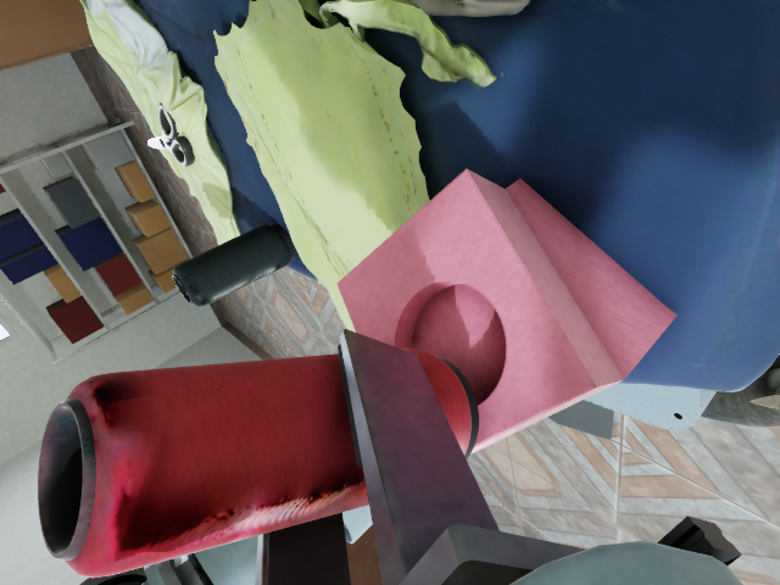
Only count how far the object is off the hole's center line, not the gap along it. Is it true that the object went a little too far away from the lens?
Yes
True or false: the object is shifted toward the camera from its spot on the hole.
False
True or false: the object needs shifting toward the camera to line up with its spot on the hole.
True
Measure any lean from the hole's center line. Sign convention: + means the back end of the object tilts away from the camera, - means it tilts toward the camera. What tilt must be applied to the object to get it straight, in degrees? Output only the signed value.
-2
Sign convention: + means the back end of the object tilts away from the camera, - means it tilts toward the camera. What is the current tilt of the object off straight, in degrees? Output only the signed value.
+2
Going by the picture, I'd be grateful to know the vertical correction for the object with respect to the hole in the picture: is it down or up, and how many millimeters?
Up, 28 mm
